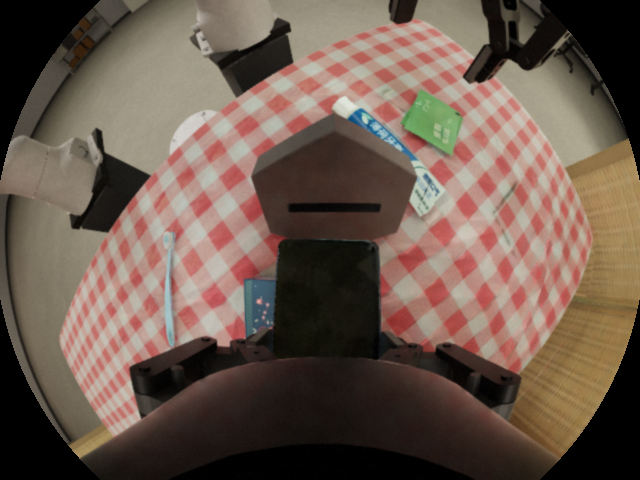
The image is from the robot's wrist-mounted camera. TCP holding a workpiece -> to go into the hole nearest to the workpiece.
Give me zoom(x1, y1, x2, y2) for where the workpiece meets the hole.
zoom(200, 160, 440, 400)
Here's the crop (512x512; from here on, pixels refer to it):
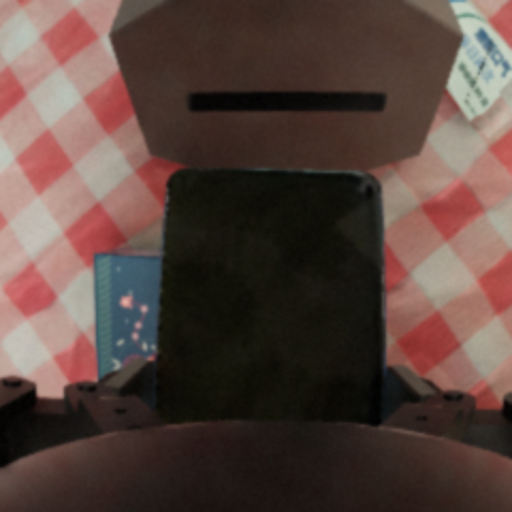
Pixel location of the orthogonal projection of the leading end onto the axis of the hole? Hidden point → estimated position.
(287, 170)
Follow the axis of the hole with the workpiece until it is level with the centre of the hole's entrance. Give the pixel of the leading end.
(274, 102)
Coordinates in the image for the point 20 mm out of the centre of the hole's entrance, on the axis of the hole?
(287, 141)
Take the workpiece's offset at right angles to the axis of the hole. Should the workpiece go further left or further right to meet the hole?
right
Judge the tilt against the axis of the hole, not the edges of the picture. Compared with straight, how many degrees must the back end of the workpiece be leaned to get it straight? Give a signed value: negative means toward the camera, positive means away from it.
-12°
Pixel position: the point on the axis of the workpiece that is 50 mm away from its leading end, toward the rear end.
(271, 314)
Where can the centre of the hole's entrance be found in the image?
(286, 101)
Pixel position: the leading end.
(273, 171)
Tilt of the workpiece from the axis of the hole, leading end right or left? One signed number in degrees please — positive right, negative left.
1
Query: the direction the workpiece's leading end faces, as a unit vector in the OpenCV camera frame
[0.03, -0.93, 0.37]
